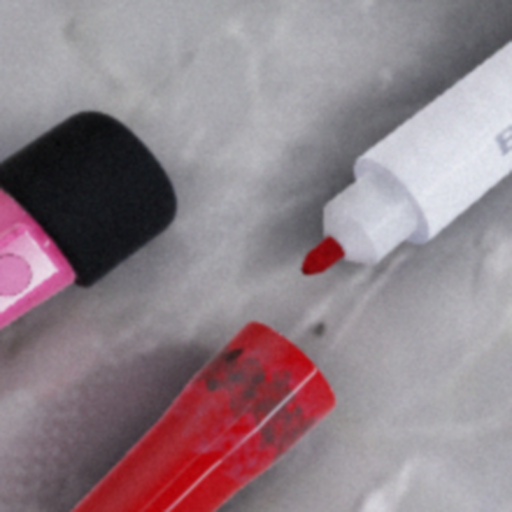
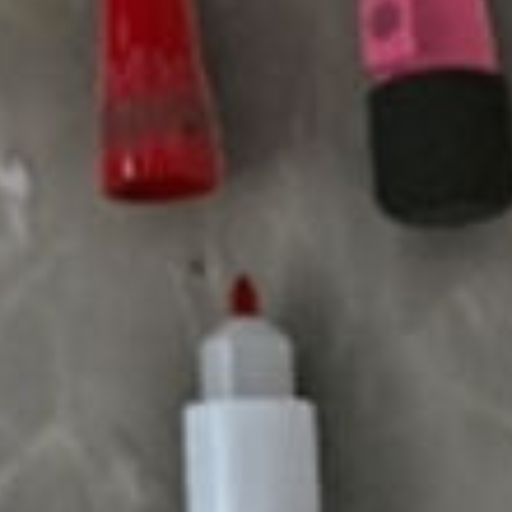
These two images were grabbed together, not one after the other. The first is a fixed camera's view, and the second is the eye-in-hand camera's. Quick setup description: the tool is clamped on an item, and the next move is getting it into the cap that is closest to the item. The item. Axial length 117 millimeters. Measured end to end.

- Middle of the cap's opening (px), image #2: (162, 189)
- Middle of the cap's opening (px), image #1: (292, 364)
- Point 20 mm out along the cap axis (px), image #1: (407, 253)
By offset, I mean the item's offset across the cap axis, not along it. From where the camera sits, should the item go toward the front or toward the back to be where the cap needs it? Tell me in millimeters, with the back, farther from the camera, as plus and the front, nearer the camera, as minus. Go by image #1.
-4 mm
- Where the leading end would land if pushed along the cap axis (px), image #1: (242, 328)
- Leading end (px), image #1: (302, 273)
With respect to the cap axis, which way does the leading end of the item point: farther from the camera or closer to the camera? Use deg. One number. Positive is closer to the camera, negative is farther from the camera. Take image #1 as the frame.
-2
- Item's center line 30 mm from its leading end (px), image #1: (470, 137)
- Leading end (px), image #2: (243, 273)
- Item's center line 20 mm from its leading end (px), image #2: (250, 451)
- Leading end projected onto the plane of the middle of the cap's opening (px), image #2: (233, 187)
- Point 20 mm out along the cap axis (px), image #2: (179, 366)
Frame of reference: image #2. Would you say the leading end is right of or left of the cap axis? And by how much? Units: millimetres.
Right, 8 mm
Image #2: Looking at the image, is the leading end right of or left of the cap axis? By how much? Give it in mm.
Right, 8 mm
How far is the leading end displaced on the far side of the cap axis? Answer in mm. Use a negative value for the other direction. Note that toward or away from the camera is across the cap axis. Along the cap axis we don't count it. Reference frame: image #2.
2
